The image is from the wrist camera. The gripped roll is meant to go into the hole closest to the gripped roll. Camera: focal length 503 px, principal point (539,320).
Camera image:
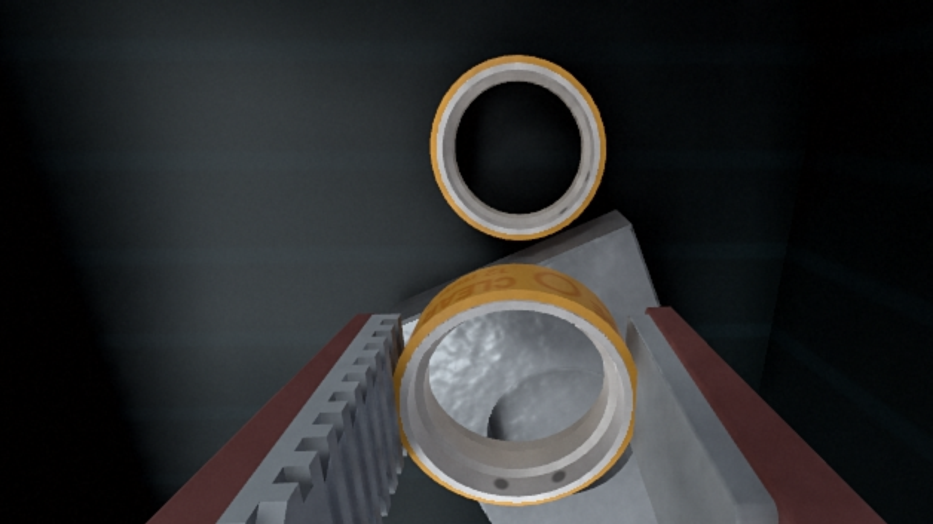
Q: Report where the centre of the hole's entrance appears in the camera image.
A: (562,435)

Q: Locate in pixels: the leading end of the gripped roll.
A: (517,365)

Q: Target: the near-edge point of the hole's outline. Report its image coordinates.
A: (557,367)

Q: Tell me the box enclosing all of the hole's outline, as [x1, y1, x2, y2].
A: [486, 367, 637, 495]

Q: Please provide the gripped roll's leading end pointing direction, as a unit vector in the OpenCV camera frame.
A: [-0.04, -0.38, 0.93]

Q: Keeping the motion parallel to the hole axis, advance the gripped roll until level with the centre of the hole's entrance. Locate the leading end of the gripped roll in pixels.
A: (516,307)

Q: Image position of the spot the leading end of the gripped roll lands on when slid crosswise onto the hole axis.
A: (575,517)

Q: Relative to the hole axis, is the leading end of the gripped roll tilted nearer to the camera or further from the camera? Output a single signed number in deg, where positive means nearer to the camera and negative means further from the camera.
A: 0

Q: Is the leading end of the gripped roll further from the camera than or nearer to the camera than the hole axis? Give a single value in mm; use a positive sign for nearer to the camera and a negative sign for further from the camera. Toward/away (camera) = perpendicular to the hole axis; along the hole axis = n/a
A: 33

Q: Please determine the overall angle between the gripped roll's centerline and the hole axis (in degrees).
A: 0
